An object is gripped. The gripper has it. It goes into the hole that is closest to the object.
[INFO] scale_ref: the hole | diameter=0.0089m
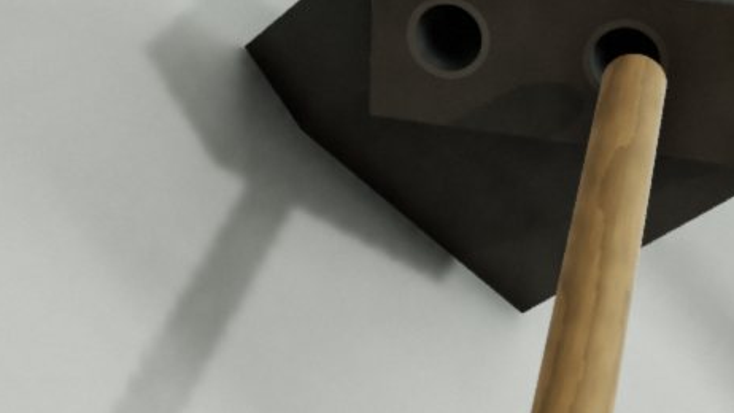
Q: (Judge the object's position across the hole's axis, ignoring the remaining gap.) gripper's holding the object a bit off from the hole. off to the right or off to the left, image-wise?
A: to the right
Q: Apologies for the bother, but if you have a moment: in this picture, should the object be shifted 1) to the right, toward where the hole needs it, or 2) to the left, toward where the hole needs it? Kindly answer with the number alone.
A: 2
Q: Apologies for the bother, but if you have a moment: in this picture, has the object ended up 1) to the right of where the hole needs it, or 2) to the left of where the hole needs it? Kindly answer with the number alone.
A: 1
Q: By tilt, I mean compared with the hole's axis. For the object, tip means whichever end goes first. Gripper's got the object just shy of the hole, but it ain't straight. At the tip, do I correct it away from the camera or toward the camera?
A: Away
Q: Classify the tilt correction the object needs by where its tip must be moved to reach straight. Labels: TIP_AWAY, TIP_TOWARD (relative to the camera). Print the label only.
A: TIP_AWAY
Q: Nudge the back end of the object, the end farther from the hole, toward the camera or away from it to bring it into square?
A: Toward the camera
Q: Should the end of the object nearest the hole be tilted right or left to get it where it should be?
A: right
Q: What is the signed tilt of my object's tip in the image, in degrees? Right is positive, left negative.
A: -3°
